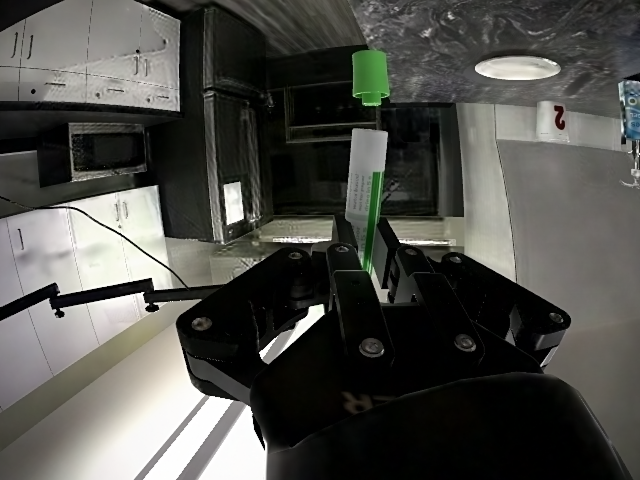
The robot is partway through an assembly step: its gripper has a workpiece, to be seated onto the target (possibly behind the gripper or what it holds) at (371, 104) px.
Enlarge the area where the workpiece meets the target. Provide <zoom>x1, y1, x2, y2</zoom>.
<zoom>280, 60, 430, 210</zoom>
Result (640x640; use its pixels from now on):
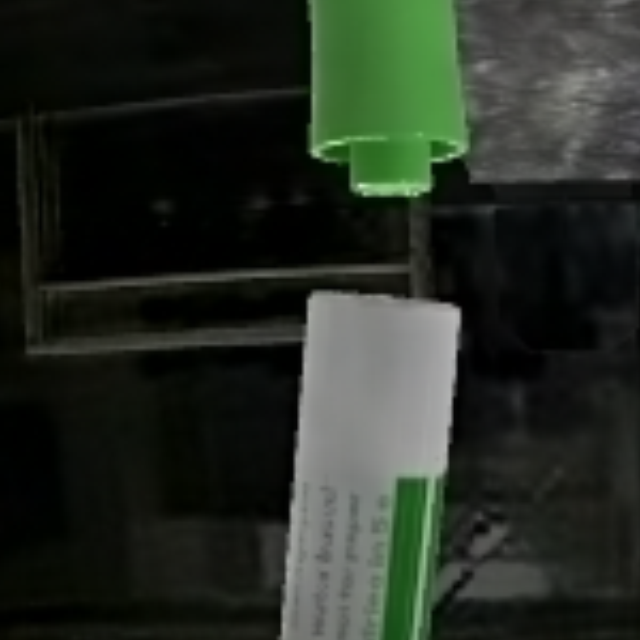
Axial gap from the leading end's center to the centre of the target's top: 13.8 mm
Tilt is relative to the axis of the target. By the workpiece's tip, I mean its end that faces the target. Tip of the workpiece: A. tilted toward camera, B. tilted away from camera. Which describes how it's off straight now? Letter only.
A
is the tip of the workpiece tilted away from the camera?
no
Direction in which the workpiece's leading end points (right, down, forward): [0.06, -0.93, -0.36]
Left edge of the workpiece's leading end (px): (309, 291)
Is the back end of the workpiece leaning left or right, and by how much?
Left, 7°
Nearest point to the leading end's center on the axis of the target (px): (396, 304)
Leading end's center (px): (384, 297)
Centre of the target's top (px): (391, 190)
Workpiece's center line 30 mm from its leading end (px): (362, 557)
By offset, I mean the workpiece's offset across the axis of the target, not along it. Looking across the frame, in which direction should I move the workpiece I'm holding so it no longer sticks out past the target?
To the right.
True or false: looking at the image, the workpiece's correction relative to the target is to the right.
True
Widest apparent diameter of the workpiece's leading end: 152 px
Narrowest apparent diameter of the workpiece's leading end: 4 px
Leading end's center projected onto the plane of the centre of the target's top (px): (379, 177)
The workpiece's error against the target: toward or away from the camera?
Toward
